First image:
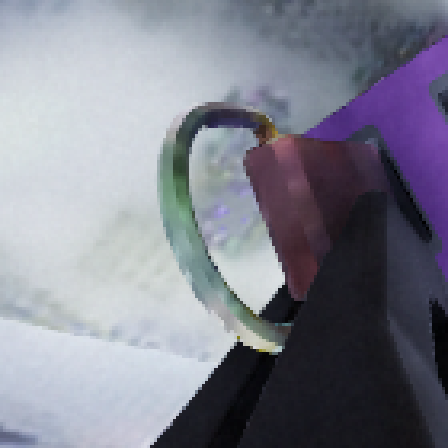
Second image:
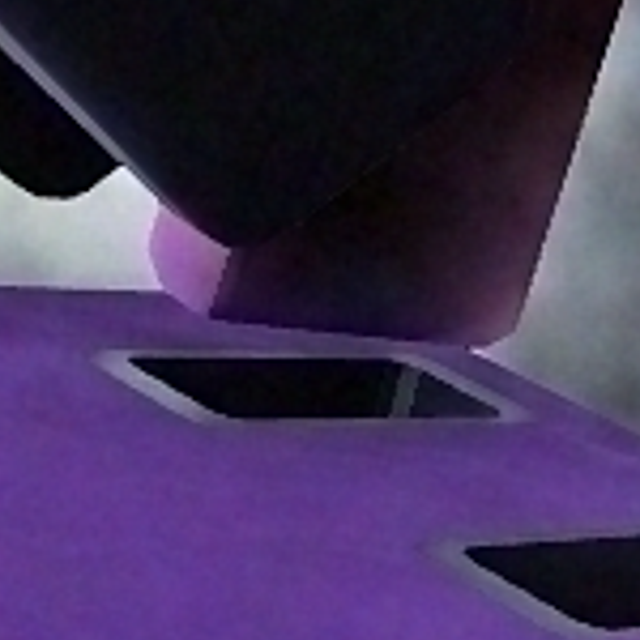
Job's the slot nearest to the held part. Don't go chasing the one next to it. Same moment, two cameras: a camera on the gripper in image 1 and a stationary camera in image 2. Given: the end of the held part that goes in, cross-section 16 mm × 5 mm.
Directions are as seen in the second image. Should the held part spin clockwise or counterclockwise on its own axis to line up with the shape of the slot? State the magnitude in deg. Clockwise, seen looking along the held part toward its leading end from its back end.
8.4° counterclockwise
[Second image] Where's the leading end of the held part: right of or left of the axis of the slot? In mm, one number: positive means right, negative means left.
0
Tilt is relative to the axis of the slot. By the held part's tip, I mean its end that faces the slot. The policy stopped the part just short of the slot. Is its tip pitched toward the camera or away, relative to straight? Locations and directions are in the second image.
Its tip is pitched away from the camera.
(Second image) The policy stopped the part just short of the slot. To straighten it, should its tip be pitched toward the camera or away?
Its tip should be pitched toward the camera.
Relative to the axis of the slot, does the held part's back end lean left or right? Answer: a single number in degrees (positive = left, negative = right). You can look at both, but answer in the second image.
-2.9
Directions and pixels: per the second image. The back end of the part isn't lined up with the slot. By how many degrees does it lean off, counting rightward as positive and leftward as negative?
+2.9°
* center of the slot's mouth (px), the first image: (388, 196)
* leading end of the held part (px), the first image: (380, 201)
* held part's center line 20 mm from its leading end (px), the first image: (321, 211)
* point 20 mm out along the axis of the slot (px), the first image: (324, 210)
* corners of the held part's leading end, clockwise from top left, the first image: (344, 154), (375, 140), (418, 250), (385, 262)
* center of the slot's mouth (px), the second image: (322, 387)
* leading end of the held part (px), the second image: (327, 315)
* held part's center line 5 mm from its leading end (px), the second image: (367, 191)
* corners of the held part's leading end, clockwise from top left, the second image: (128, 269), (435, 305), (517, 359), (204, 327)
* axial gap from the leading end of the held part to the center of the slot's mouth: 3 mm
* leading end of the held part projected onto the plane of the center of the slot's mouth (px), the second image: (309, 383)
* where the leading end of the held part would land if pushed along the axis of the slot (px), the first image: (387, 200)
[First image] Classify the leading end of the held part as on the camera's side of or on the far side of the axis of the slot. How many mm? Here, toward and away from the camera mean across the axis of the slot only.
0 mm
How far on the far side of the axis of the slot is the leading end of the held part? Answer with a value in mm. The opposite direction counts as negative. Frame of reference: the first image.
0
